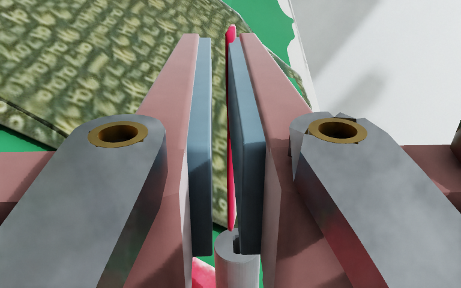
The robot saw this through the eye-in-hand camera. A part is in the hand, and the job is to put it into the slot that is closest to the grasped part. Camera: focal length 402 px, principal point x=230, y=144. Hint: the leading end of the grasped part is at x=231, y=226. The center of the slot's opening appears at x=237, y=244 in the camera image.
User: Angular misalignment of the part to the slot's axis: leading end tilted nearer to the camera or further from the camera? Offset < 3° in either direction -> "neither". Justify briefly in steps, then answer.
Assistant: Leading end at x=231, y=226
50 mm back along its center line: x=232, y=73
If it were straight, that would be at x=229, y=80
The difference has a component of 8.2 px further from the camera
At about 1.5 px/mm, that's 8.2 / 1.5 = 5.5 mm
Its rear end leans asin(5.5 / 50) = 6° that way, so its leading end points nearer to the camera
Final answer: nearer

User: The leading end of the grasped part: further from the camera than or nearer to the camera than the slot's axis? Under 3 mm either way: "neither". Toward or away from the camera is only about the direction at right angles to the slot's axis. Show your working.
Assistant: Leading end at x=231, y=226, slot at x=237, y=244
Gap along the axis ≈ 3.3 mm
Pushed straight in, it lands at x=231, y=233
Its miss has a component of 10.5 px further from the camera
Scale that way ≈ 2.29 px/mm
Offset = 10.5 / 2.29 = 4.6 mm
Final answer: further

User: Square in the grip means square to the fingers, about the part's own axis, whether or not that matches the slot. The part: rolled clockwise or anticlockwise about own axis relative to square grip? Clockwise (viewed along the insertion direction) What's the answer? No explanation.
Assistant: clockwise

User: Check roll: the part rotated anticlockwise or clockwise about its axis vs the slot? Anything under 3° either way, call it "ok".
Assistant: clockwise

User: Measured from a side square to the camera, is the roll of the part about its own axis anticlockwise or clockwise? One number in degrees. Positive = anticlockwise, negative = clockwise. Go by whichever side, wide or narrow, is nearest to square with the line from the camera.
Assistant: -10
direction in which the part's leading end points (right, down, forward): [0.00, 0.90, 0.44]
